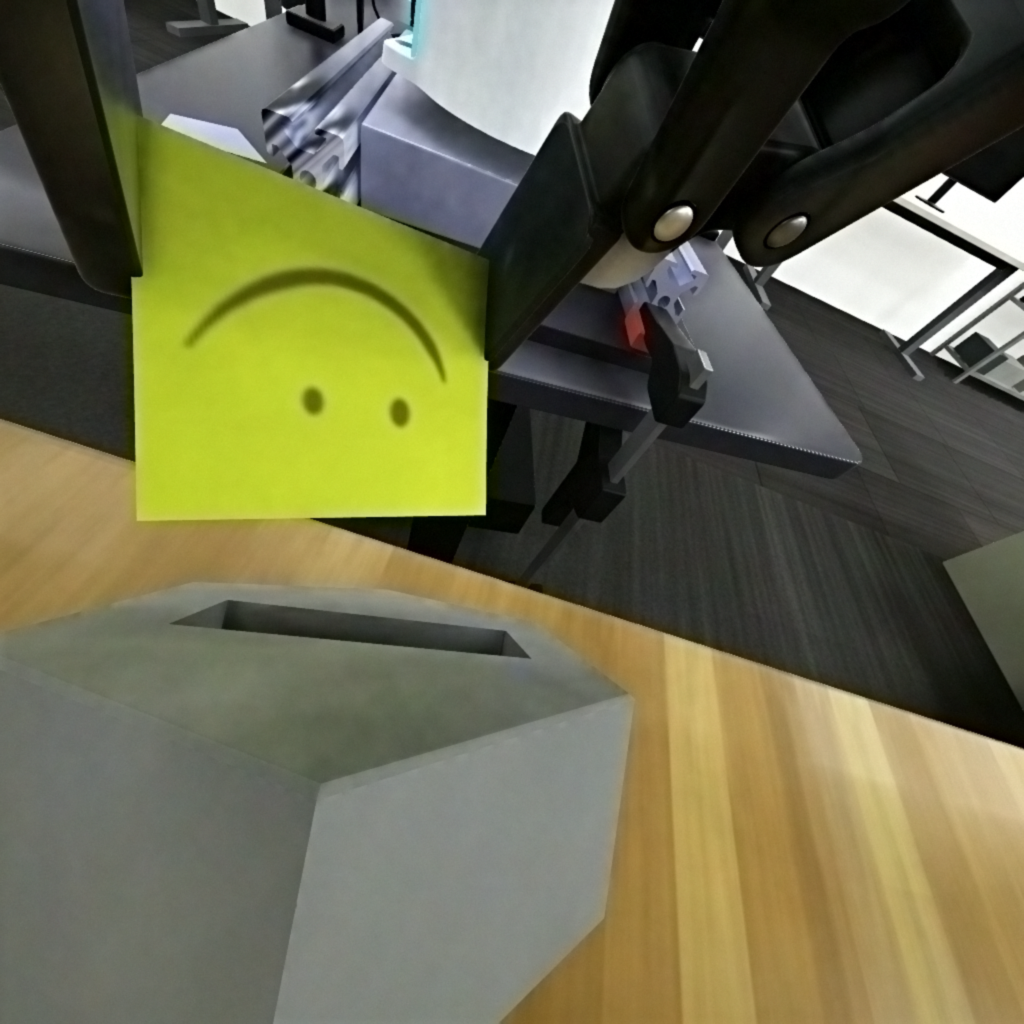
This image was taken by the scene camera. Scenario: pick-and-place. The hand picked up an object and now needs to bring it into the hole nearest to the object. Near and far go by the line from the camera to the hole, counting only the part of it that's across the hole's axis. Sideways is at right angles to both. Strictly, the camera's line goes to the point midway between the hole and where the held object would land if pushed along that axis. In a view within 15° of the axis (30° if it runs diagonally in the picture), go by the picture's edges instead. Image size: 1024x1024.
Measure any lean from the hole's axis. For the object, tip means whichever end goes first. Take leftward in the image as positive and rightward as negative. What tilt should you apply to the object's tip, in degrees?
11°

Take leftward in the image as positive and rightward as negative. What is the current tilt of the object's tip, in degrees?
-11°

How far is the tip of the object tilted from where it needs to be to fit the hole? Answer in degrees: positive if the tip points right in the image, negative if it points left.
+11°

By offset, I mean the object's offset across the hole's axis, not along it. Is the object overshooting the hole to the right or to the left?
left

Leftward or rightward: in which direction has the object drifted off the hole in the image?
Leftward

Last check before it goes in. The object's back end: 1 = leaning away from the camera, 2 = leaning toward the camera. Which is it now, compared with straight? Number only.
2

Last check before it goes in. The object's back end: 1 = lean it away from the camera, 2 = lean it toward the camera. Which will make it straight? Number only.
1

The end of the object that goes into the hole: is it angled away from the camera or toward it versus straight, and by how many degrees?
Away from the camera, 2°
